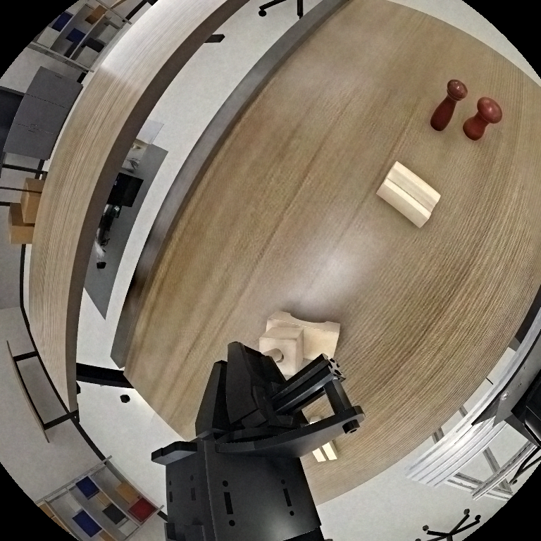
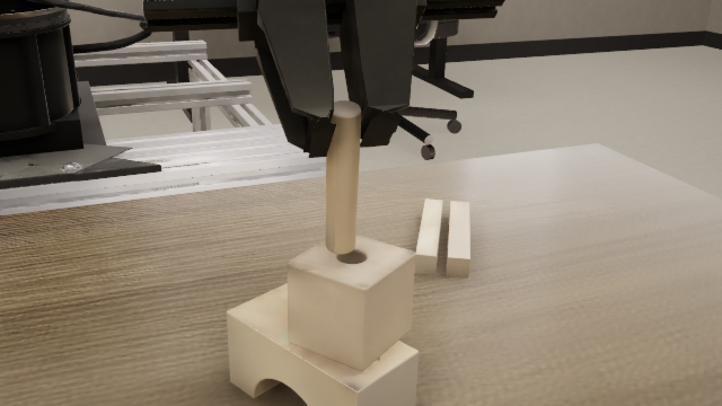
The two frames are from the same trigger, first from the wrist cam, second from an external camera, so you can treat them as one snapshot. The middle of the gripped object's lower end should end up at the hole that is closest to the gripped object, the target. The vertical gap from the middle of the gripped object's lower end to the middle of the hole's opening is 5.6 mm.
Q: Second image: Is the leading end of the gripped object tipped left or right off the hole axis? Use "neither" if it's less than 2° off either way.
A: neither
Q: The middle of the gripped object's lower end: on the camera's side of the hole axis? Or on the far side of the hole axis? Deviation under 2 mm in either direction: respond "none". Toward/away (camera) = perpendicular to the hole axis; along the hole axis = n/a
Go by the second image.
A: camera's side
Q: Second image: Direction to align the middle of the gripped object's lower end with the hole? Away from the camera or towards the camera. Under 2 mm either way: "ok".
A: away
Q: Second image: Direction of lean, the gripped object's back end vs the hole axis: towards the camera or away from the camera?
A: towards
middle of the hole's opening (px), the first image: [277, 357]
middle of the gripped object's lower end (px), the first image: [276, 354]
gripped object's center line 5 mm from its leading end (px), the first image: [273, 355]
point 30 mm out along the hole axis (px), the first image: [263, 375]
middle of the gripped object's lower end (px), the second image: [340, 245]
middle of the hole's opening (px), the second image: [351, 256]
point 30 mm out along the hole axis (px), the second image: [353, 166]
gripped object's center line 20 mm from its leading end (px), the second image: [342, 192]
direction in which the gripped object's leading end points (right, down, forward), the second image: [-0.04, 0.80, 0.59]
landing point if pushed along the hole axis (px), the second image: [340, 261]
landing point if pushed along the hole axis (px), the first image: [278, 351]
